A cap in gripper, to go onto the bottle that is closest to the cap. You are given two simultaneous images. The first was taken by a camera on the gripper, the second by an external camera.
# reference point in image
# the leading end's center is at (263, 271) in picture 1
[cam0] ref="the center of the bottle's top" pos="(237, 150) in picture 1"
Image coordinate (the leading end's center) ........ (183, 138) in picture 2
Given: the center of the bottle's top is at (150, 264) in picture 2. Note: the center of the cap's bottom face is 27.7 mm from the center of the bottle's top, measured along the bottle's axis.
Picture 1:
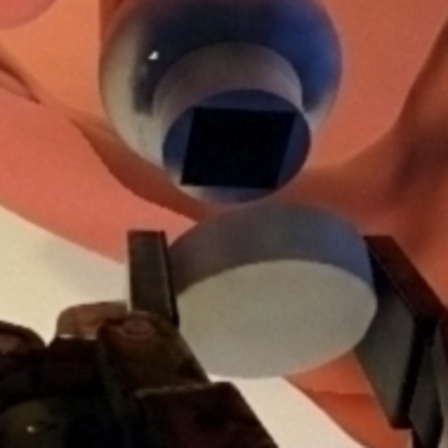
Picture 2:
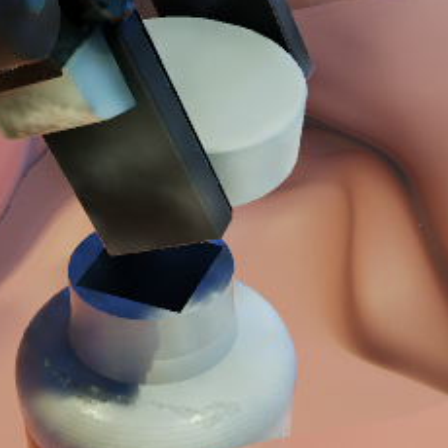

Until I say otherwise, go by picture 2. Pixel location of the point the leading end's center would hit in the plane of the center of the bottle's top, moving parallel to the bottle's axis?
(185, 265)

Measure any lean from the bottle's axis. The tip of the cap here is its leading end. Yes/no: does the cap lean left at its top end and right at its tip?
no

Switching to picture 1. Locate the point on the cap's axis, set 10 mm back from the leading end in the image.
(268, 316)

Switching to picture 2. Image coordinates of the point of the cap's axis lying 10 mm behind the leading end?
(186, 88)

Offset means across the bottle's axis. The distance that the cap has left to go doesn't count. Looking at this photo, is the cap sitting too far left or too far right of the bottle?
It's sitting too far right.

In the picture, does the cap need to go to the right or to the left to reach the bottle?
It needs to go to the left.

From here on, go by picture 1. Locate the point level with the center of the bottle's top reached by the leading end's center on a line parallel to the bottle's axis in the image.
(243, 172)

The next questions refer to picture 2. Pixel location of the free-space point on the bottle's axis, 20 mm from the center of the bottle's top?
(146, 175)

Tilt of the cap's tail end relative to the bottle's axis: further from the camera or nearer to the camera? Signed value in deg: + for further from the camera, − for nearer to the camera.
-4.0

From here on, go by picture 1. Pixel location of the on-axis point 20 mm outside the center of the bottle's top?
(251, 219)

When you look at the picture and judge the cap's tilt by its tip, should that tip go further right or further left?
The tip should go further left.

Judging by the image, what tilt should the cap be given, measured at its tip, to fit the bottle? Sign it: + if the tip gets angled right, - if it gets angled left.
-3.6°
